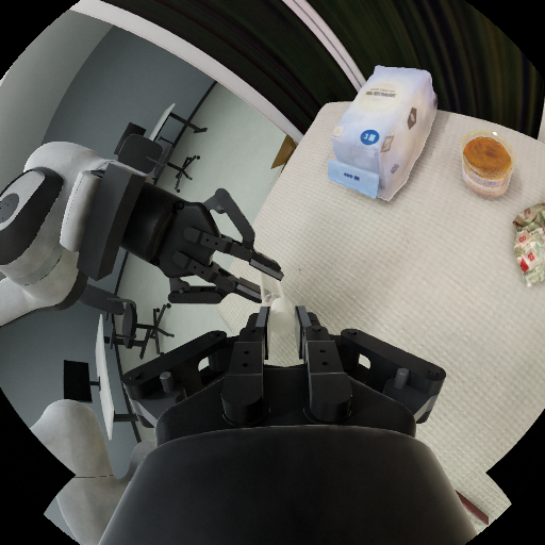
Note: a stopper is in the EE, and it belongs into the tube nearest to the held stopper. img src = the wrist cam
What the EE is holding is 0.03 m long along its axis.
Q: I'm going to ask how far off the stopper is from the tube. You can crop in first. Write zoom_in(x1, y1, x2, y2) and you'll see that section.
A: zoom_in(230, 250, 340, 360)
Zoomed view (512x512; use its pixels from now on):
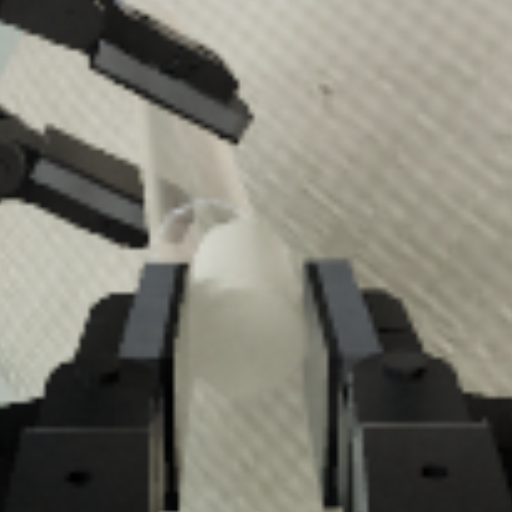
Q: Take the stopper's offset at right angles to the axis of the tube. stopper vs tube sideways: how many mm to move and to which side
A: 5.4 mm, left
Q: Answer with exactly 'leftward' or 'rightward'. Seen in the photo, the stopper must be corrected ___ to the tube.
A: leftward
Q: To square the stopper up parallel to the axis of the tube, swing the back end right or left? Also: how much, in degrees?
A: 6.1° right
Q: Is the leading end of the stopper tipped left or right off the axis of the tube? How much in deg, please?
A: 6.1° right
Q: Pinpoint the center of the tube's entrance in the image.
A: (207, 253)
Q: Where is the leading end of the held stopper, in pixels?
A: (242, 261)
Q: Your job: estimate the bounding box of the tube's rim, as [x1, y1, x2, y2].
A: [158, 207, 256, 298]
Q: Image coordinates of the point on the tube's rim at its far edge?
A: (219, 296)
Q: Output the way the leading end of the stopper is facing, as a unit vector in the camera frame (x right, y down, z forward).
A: [0.02, -0.27, 0.96]
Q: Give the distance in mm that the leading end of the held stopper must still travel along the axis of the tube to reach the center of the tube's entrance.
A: 6.2 mm
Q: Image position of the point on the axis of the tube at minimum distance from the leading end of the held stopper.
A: (211, 267)
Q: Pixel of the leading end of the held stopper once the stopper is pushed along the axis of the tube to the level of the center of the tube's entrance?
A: (237, 247)
